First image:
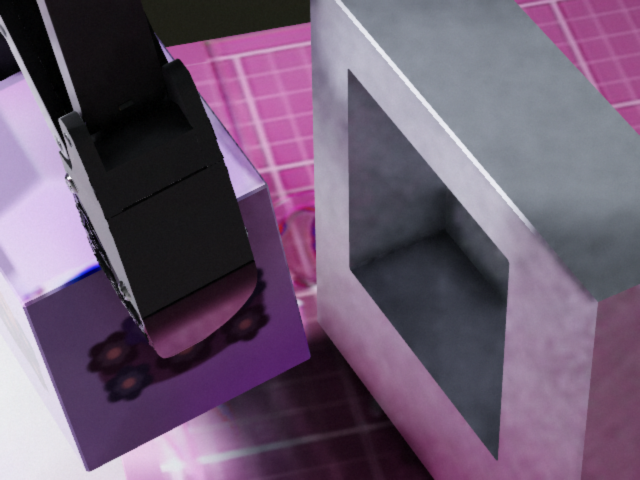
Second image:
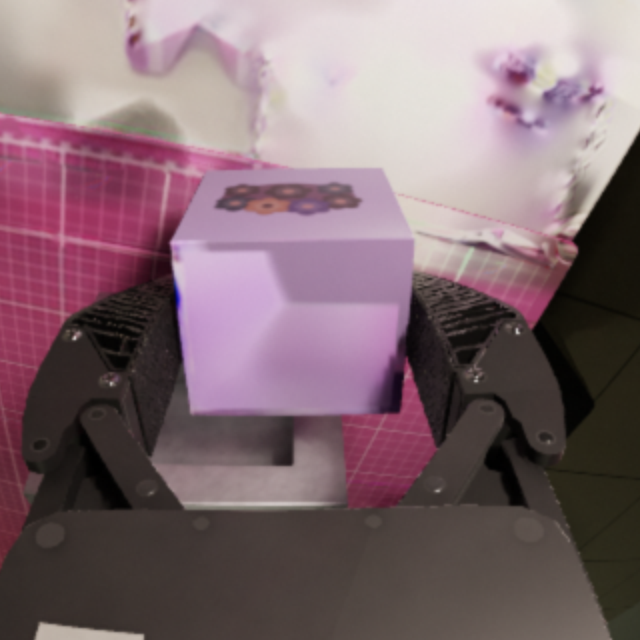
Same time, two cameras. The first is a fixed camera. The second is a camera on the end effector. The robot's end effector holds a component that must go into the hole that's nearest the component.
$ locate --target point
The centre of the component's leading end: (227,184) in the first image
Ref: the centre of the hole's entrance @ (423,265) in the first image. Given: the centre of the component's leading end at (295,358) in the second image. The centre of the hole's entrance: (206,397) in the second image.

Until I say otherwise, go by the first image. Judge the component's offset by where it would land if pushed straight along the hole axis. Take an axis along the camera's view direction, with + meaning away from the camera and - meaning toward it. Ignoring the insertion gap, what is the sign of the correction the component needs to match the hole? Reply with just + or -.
-
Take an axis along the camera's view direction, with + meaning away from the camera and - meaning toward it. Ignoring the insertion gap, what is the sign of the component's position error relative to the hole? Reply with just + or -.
+
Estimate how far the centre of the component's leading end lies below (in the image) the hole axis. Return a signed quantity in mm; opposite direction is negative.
-34.9
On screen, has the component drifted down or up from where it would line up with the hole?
Up
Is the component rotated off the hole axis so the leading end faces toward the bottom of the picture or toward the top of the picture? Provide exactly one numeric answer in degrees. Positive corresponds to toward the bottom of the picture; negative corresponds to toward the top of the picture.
-5.8
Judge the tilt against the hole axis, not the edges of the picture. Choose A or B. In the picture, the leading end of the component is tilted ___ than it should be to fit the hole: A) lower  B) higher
B
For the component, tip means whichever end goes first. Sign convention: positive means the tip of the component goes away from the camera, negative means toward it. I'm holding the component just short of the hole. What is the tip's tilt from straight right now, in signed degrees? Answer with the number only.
-6.4
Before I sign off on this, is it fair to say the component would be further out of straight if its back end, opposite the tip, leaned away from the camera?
Yes
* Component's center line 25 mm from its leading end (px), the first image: (134,232)
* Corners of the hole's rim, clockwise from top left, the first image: (347,66), (509,261), (497,462), (349,268)
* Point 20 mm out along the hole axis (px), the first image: (348,296)
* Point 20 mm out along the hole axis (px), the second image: (200,363)
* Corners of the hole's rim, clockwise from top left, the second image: (139,341), (293,340), (293,465), (106,462)
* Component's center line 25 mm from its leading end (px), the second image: (293,298)
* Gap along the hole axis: 31.9 mm
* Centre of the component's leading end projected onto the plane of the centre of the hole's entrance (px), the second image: (297,415)
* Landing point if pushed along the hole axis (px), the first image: (345,138)
